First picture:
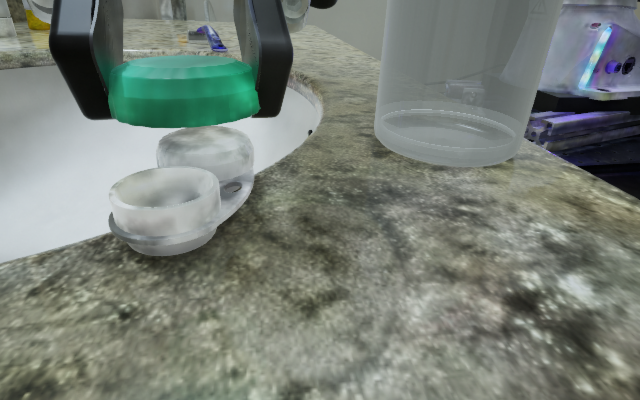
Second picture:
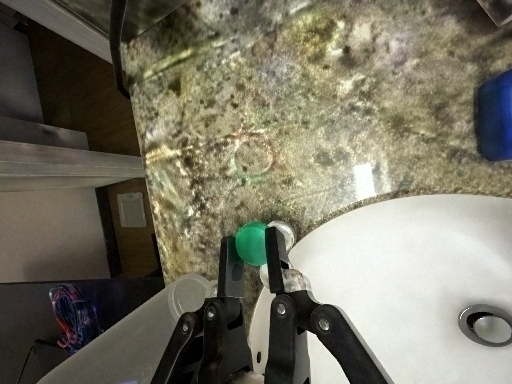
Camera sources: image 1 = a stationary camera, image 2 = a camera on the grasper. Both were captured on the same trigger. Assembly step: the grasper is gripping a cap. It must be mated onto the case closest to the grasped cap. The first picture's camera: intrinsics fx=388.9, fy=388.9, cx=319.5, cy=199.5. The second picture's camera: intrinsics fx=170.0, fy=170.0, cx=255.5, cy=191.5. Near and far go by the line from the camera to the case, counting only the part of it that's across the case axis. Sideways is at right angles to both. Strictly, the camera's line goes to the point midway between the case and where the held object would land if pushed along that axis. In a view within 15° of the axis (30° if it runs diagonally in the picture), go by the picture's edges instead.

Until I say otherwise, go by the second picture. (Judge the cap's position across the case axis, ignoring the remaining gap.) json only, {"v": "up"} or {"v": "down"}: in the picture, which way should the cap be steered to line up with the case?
{"v": "down"}
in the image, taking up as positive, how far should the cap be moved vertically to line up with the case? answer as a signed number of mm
-4.9 mm
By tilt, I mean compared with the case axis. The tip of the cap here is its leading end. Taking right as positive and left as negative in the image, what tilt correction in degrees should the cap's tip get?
2°
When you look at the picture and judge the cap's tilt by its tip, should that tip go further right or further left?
The tip should go further right.
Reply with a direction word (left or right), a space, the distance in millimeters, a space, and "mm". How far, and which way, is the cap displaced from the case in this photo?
left 10.5 mm
